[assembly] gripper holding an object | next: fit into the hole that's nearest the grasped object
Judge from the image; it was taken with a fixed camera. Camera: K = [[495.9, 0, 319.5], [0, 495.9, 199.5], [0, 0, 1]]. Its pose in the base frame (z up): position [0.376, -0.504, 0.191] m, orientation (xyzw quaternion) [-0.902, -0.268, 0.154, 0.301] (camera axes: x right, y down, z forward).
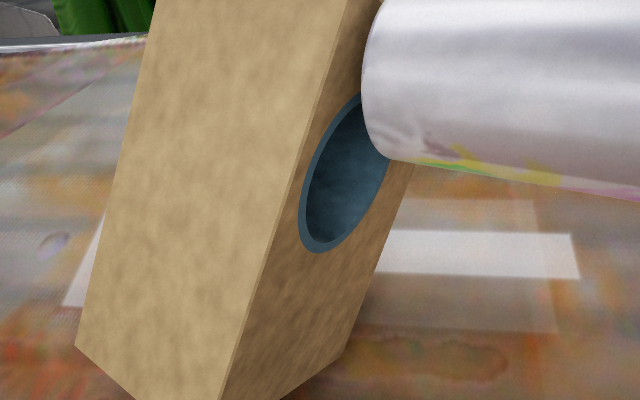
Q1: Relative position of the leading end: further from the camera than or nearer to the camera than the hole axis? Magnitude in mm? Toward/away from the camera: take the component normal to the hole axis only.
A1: Nearer, 7.6 mm

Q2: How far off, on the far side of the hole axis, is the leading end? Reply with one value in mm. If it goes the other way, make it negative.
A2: -7.6

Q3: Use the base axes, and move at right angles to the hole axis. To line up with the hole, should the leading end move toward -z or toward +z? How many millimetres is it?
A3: -z, 24.1 mm

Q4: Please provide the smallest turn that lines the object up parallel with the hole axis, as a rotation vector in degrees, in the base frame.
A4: [0, 12, -5]

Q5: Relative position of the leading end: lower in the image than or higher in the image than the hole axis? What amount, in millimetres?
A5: Higher, 27.6 mm

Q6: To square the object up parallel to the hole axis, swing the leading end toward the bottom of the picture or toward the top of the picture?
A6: Up

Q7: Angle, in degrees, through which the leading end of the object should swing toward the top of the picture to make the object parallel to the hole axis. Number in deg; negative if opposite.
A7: 11

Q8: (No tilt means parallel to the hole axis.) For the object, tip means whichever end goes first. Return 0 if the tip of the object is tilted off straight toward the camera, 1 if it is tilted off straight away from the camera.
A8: 1

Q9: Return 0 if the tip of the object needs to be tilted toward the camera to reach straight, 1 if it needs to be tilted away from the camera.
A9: 0

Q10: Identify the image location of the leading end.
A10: (402, 75)

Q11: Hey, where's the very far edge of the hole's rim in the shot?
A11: (380, 176)

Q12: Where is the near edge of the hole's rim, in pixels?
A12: (315, 167)

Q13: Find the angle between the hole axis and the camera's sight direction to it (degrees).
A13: 66°

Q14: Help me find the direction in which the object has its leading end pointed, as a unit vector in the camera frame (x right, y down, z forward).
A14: [-0.81, -0.20, 0.55]

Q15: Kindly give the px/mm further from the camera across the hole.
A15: 1.5

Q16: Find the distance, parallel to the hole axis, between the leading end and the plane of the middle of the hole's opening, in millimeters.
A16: 6.5 mm

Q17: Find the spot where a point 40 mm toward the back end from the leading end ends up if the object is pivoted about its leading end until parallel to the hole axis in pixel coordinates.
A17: (573, 129)

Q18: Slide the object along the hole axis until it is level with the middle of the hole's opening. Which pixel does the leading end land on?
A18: (379, 67)
